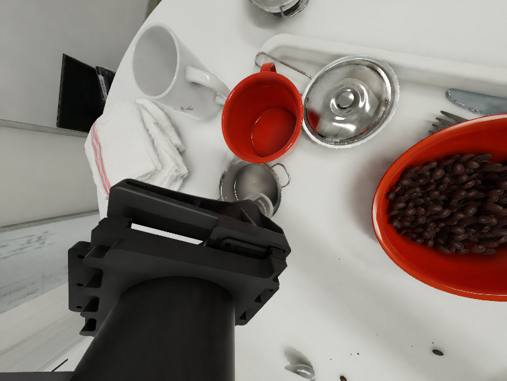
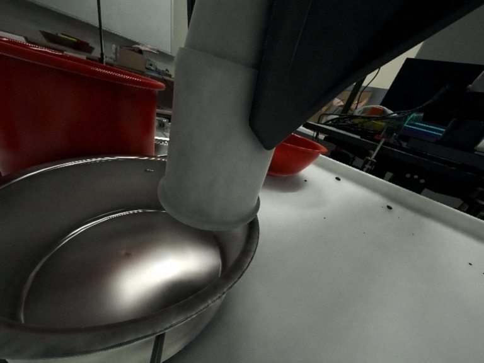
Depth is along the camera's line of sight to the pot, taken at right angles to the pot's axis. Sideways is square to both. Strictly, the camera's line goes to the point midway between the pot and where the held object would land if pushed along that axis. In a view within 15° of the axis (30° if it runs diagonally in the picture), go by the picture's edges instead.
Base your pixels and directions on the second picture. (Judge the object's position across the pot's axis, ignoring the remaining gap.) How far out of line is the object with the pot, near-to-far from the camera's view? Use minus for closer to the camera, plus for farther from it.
+2 mm
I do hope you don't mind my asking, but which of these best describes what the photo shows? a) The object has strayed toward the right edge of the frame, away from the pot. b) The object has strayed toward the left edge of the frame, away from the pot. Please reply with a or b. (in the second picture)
a
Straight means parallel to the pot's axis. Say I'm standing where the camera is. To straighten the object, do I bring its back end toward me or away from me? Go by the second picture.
Away
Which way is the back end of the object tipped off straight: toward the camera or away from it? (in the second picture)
The back end is tipped toward the camera.
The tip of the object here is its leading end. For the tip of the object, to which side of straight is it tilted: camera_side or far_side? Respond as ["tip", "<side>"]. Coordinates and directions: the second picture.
["tip", "far_side"]
